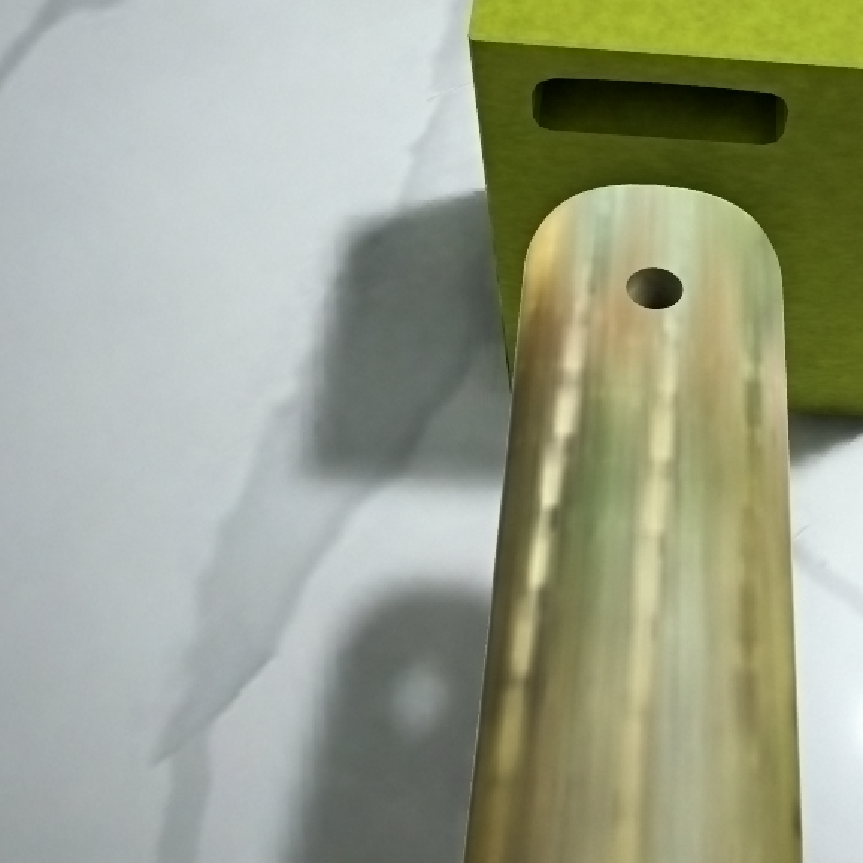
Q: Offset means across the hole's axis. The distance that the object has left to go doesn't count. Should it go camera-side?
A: No.

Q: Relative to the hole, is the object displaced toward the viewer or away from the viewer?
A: Toward the viewer

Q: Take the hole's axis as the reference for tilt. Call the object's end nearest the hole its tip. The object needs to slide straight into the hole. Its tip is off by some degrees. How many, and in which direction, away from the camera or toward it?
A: 13.7 degrees, away from the camera.
